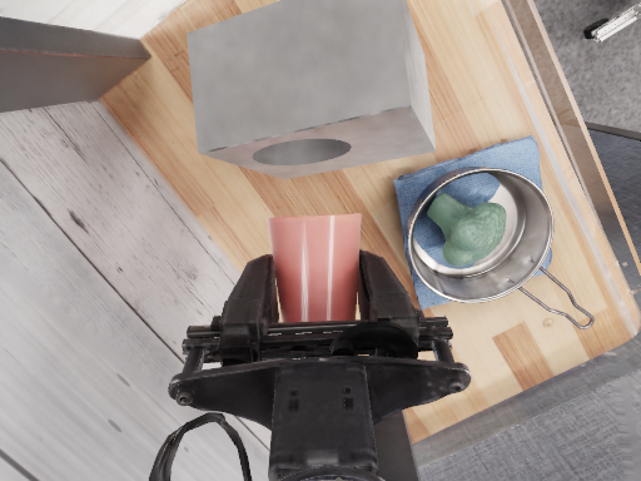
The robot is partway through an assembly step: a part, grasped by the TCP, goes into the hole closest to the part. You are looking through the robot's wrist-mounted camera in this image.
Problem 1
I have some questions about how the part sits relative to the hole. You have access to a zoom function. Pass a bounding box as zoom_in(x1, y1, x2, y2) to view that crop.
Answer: zoom_in(130, 70, 410, 350)
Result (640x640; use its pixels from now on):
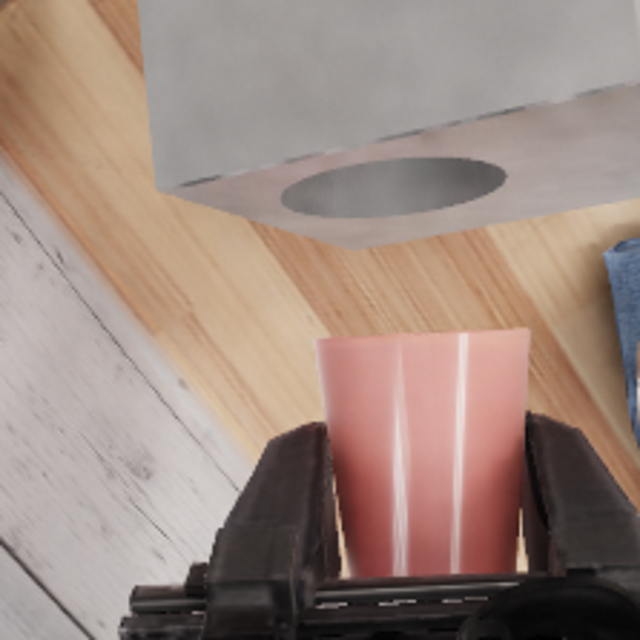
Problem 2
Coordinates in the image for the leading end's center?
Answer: (421, 333)
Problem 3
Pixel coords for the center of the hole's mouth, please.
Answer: (394, 190)
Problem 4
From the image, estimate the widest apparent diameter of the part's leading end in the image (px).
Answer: 217 px
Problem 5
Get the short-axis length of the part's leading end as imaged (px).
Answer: 2 px
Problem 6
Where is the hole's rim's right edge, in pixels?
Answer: (506, 178)
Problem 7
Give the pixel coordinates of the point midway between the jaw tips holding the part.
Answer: (428, 463)
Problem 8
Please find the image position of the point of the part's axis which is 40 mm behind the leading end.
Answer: (431, 533)
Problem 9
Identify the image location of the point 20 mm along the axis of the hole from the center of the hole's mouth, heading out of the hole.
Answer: (404, 288)
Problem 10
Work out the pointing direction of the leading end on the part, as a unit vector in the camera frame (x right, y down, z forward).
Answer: [-0.05, -1.00, -0.05]
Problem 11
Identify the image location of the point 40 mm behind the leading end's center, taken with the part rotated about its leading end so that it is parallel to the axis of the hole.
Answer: (443, 535)
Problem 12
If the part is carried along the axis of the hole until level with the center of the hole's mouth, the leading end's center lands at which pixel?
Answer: (405, 185)
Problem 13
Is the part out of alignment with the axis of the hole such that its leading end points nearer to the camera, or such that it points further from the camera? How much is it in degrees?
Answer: Nearer, 5°
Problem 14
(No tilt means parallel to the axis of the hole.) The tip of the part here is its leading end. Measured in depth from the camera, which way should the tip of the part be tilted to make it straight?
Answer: Away from the camera
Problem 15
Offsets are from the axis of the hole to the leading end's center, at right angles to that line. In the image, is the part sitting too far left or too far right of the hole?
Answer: Right
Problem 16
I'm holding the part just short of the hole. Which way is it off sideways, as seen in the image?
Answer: Right.
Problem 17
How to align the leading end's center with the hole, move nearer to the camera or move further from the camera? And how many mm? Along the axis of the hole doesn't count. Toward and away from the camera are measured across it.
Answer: Can't tell exactly from this view: probably between 2 mm nearer and 9 mm further. A closer look or another angle would help.
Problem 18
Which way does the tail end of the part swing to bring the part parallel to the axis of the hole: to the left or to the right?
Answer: Right
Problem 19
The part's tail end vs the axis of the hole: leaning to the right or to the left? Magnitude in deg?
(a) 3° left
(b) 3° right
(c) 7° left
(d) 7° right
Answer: a
